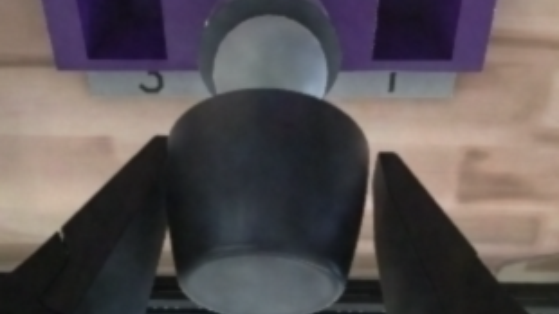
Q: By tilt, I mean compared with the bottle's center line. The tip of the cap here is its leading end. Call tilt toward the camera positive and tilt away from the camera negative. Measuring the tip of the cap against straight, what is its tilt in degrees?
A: +19.4°
